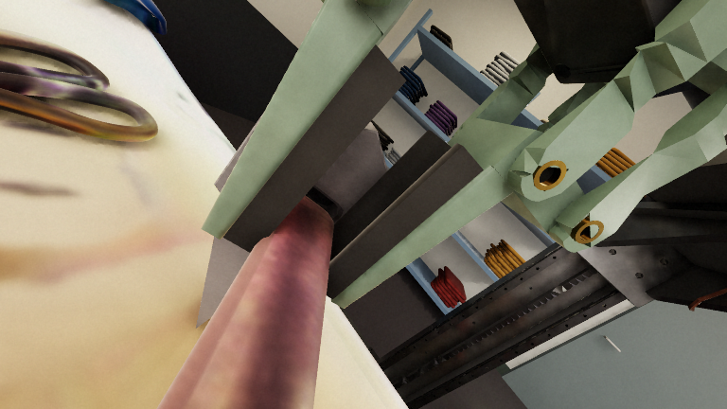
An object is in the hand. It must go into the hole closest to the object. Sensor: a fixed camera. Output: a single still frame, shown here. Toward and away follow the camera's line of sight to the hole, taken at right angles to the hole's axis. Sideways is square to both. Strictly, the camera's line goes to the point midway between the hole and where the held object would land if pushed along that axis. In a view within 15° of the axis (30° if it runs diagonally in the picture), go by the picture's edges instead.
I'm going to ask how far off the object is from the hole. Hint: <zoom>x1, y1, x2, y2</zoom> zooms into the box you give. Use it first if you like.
<zoom>130, 99, 440, 409</zoom>
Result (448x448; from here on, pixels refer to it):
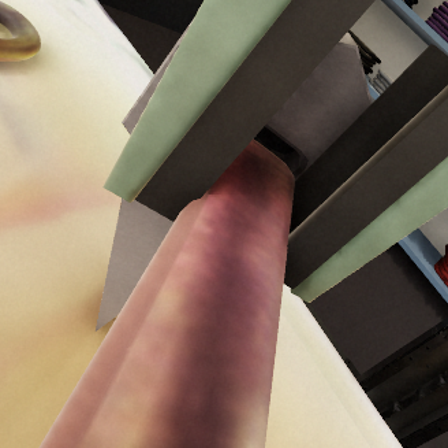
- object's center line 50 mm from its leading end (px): [186, 383]
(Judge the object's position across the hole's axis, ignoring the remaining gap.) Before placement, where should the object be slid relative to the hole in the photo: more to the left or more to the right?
It should be slid more to the right.
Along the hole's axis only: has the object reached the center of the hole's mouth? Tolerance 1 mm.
yes
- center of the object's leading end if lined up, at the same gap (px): [263, 149]
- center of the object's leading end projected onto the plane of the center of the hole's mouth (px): [258, 156]
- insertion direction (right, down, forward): [-0.06, -0.46, 0.88]
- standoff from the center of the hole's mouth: 0.3 mm
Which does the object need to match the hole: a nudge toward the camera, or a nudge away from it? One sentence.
It needs a nudge toward the camera.
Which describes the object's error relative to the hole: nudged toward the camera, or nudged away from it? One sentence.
It's nudged away from the camera.
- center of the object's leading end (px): [258, 157]
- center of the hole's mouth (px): [264, 148]
